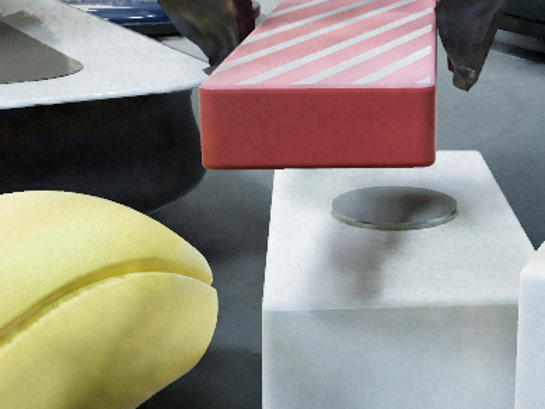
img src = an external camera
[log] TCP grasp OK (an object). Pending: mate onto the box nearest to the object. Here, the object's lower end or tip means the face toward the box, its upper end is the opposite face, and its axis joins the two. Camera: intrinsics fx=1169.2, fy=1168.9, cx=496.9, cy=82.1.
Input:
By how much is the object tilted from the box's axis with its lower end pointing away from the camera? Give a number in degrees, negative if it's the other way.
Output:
0

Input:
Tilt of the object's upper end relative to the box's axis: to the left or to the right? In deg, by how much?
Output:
2° left

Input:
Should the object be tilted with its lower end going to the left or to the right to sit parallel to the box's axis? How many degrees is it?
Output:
2° left

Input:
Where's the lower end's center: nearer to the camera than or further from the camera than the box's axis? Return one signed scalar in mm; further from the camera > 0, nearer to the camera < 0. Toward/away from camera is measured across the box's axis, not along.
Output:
-7

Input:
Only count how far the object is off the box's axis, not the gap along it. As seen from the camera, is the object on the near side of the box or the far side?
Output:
near

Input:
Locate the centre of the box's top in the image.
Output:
x=395, y=203

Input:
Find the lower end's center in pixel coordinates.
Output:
x=345, y=94

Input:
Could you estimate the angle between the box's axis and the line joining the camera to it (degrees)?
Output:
73

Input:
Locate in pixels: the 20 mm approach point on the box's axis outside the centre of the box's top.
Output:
x=397, y=69

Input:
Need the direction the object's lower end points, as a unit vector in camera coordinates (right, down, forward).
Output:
[0.00, 0.98, 0.20]

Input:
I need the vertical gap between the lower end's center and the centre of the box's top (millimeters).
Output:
18

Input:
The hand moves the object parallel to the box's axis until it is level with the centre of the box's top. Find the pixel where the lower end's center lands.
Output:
x=344, y=217
